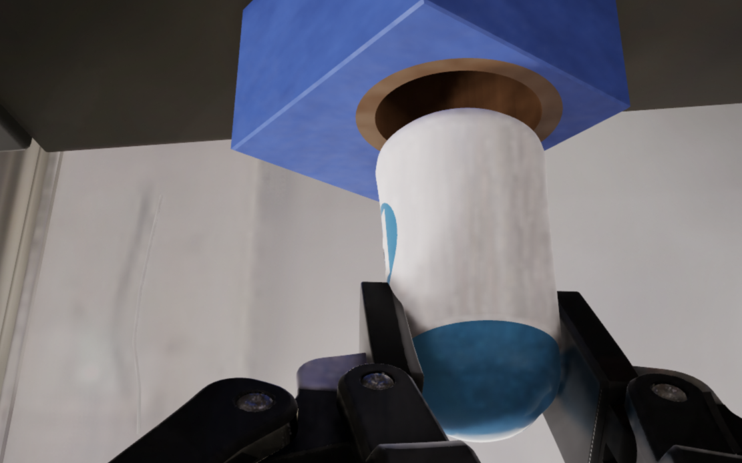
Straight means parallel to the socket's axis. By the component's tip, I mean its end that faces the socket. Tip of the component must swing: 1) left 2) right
2
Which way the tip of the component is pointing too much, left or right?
It points too much to the left.
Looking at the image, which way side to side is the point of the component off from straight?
Left
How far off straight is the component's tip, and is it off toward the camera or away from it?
9°, away from the camera
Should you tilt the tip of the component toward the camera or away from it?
toward
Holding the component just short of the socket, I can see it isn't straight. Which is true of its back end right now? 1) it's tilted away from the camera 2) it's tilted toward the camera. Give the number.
2
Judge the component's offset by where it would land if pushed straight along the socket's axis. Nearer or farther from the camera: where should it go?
farther
